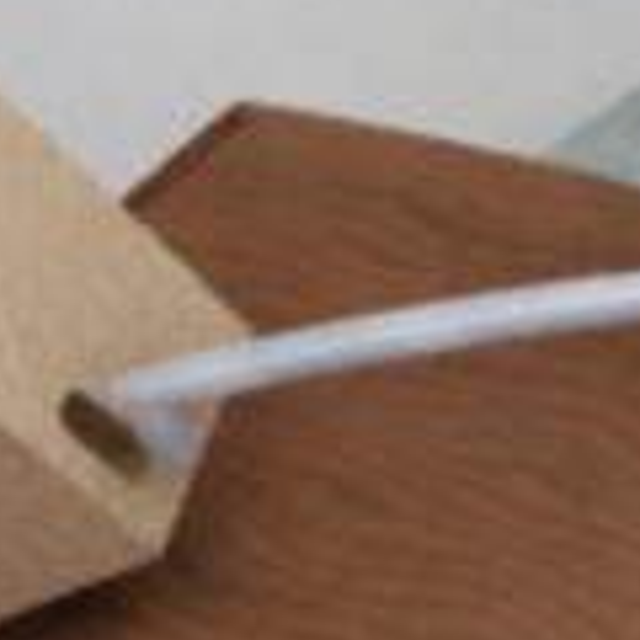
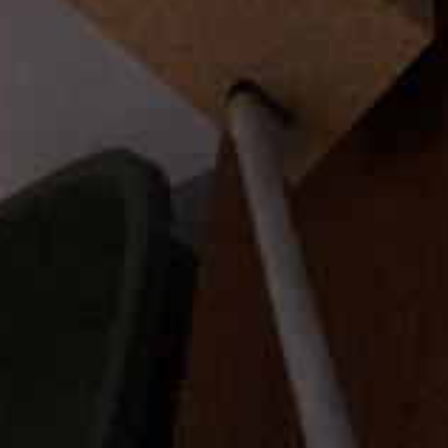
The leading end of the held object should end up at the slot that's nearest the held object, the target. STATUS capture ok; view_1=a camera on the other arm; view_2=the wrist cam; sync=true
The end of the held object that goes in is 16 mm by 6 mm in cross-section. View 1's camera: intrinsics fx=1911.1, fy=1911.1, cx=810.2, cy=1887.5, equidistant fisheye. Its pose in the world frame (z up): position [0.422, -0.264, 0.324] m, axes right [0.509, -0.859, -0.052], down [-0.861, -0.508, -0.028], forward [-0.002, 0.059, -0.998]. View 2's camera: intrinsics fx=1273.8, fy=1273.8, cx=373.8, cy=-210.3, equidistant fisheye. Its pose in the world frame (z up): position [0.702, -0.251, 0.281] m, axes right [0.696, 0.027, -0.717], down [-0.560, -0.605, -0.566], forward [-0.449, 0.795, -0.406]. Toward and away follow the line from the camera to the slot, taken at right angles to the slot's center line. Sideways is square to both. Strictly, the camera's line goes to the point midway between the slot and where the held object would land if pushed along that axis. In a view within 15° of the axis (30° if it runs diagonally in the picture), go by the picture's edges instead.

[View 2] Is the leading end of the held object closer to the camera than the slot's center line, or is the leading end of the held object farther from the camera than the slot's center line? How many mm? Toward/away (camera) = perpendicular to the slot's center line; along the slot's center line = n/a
0.0 mm
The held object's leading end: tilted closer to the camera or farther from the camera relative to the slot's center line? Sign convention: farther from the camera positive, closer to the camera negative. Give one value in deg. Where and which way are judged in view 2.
-1
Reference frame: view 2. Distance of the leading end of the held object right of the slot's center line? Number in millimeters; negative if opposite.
-0.1
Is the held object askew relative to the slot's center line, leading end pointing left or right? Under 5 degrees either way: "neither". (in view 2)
Left
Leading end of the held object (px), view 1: (136, 424)
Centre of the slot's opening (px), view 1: (106, 437)
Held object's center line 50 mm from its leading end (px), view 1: (514, 346)
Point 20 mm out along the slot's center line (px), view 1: (224, 389)
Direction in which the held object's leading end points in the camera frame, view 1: [-0.98, -0.06, 0.17]
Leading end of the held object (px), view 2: (261, 120)
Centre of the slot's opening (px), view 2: (264, 110)
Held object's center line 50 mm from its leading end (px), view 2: (297, 252)
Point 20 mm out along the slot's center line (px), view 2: (253, 148)
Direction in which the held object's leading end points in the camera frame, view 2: [-0.20, -0.22, 0.96]
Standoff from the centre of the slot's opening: 5.4 mm
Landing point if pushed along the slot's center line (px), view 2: (263, 110)
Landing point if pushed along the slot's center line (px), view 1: (105, 437)
